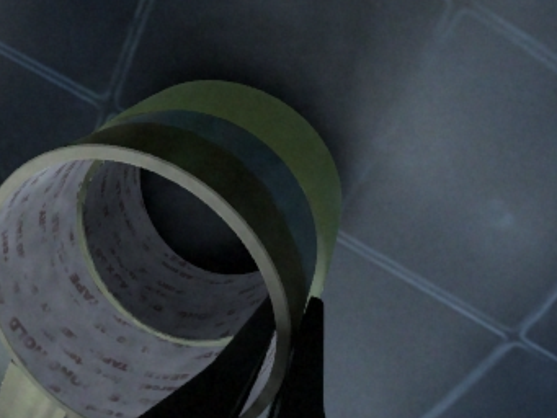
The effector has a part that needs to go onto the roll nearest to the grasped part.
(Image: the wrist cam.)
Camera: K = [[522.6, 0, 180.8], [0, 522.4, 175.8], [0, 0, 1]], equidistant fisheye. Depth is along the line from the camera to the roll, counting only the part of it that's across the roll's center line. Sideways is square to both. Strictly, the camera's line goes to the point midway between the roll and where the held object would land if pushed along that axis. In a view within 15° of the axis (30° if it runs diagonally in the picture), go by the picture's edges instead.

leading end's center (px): (183, 242)
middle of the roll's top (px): (179, 252)
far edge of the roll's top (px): (120, 329)
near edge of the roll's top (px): (261, 143)
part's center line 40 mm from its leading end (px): (129, 301)
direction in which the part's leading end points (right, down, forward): [0.35, -0.27, 0.90]
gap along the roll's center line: 0.0053 m
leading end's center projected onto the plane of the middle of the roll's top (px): (189, 234)
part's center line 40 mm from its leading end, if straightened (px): (127, 314)
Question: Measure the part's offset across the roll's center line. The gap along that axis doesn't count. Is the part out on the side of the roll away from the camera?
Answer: No
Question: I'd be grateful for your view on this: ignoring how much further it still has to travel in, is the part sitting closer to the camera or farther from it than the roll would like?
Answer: closer
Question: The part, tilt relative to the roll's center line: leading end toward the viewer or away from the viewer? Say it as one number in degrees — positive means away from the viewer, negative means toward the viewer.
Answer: 6.0
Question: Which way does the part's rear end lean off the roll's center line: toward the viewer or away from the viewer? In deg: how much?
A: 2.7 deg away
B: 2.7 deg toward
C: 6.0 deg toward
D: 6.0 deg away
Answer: C
